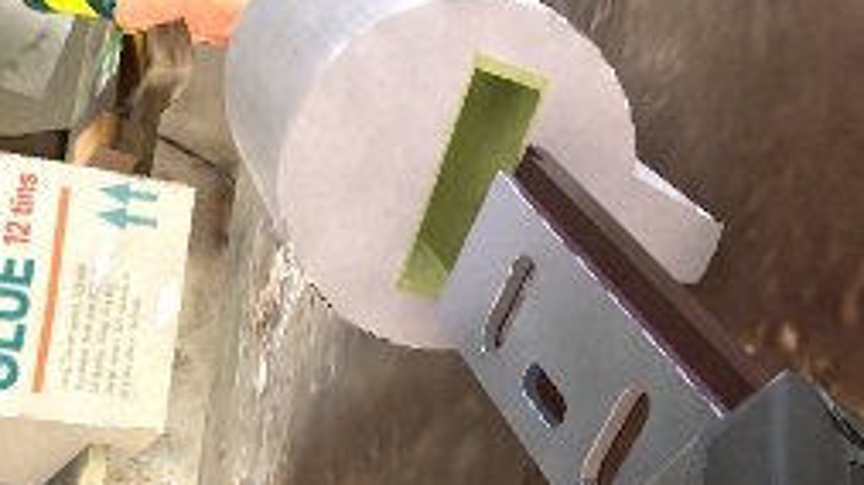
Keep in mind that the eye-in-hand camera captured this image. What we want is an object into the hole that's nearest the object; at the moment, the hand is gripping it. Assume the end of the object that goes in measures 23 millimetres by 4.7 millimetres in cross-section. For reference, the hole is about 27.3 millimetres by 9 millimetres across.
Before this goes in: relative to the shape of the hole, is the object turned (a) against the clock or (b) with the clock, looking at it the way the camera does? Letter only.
b
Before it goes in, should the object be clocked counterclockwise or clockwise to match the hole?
counterclockwise
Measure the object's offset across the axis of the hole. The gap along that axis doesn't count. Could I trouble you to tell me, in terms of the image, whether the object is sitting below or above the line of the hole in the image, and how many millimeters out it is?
Below, 1.6 mm
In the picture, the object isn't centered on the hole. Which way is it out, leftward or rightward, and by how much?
Leftward, 1.5 mm
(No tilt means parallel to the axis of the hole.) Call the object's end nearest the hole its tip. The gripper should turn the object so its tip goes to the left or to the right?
So the tip goes to the right.
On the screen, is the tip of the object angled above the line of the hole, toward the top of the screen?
Yes
